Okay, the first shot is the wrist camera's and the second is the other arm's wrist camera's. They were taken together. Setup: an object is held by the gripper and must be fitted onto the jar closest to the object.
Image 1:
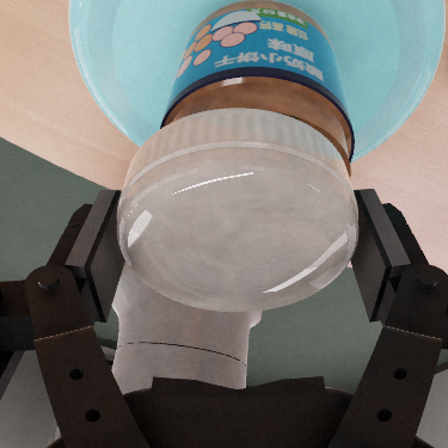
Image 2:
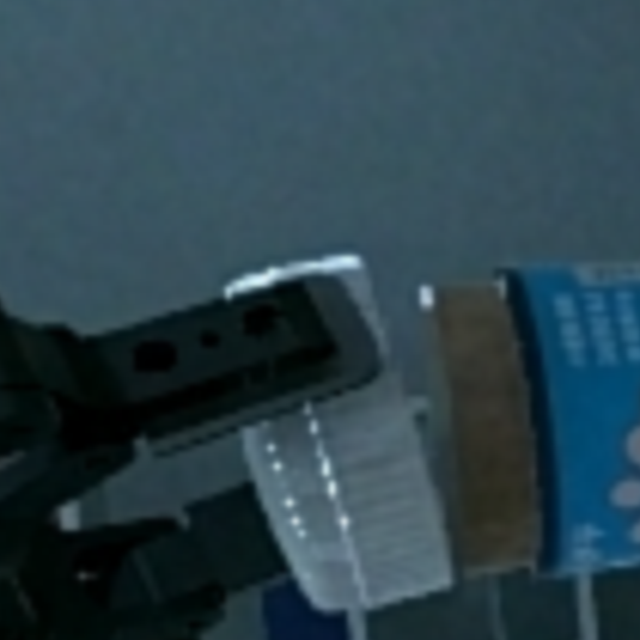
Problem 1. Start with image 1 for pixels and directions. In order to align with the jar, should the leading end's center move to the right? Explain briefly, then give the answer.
Leading end at x=237, y=198, jar at x=255, y=182
Gap along the axis ≈ 6.5 mm
Pushed straight on, it lands at x=238, y=183
Its miss has a component of 16.4 px to the left
Scale that way ≈ 3.09 px/mm
Offset = 16.4 / 3.09 = 5.3 mm
Answer: yes
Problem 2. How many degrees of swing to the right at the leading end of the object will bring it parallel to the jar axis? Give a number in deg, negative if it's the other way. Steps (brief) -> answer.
Leading end at x=237, y=198
20 mm back along its center line: x=237, y=248
If it were straight, that would be at x=233, y=252
The difference has a component of 4.0 px to the right
At about 3.57 px/mm, that's 4.0 / 3.57 = 1.1 mm
Its back end leans asin(1.1 / 20) = 3° that way, so its leading end points to the left
Answer: 3
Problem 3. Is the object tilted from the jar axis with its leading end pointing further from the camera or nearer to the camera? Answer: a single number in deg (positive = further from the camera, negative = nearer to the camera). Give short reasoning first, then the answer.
Leading end at x=237, y=198
20 mm back along its center line: x=237, y=248
If it were straight, that would be at x=233, y=252
The difference has a component of 4.1 px nearer to the camera
At about 1.73 px/mm, that's 4.1 / 1.73 = 2.4 mm
Its back end leans asin(2.4 / 20) = 7° that way, so its leading end points further from the camera
Answer: 7
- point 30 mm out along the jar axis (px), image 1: x=252, y=262
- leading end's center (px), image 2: x=406, y=421
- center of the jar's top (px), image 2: x=442, y=431
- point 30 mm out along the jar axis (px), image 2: x=271, y=450
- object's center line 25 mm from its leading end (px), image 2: x=263, y=453
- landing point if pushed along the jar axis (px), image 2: x=442, y=418
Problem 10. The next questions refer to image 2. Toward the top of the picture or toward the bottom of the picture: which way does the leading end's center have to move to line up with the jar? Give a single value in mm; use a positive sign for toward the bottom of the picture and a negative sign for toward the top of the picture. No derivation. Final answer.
2.8
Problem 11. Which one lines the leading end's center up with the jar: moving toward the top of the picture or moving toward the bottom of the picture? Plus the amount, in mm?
down, 2.8 mm
